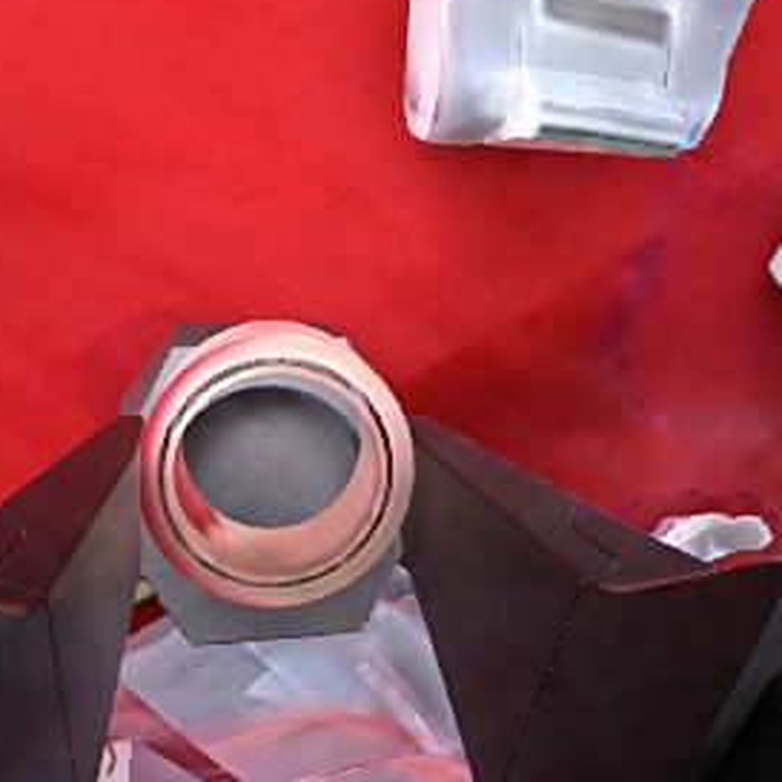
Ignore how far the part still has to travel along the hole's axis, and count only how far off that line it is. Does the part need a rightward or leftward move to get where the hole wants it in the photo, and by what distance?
Rightward, 1.5 mm
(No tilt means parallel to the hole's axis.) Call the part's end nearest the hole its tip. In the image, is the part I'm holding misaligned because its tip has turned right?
Yes
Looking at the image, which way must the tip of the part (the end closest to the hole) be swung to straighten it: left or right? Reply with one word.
left
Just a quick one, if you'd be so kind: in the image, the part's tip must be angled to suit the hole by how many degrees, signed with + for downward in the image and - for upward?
+13.3°
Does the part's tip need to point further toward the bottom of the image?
Yes
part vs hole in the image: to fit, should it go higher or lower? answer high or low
low
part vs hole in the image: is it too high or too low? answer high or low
high
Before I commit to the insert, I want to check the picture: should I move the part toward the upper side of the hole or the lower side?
Move it toward the lower side in the picture.
